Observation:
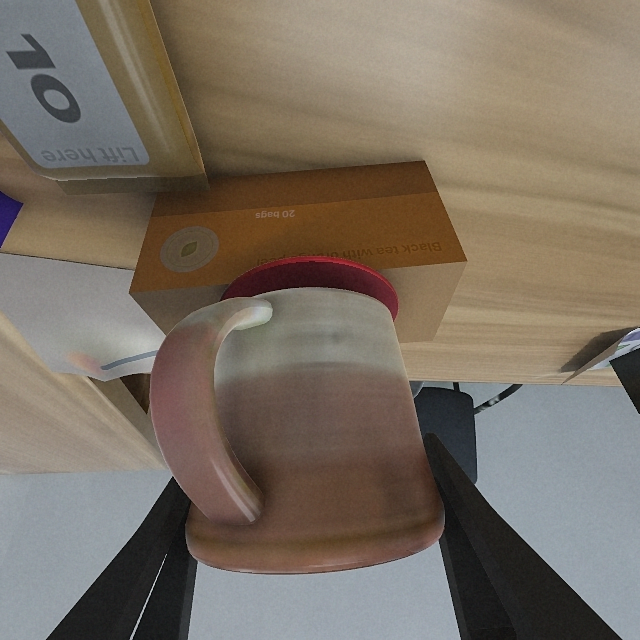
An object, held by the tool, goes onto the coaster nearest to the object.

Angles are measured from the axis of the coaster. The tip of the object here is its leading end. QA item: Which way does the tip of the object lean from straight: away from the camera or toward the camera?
The tip leans 9° toward the camera.

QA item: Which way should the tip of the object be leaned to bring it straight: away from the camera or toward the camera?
The tip should be leaned 9° away from the camera.

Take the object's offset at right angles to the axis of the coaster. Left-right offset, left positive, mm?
1 mm

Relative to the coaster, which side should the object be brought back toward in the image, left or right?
Right

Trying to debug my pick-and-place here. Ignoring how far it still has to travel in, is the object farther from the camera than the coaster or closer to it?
Closer
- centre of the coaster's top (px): [309, 321]
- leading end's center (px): [308, 323]
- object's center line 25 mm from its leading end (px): [310, 378]
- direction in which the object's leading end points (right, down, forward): [-0.06, -0.92, 0.39]
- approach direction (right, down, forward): [-0.06, -0.85, 0.53]
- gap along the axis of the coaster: 11 mm
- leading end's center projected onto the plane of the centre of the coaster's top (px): [307, 304]
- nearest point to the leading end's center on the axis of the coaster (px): [310, 339]
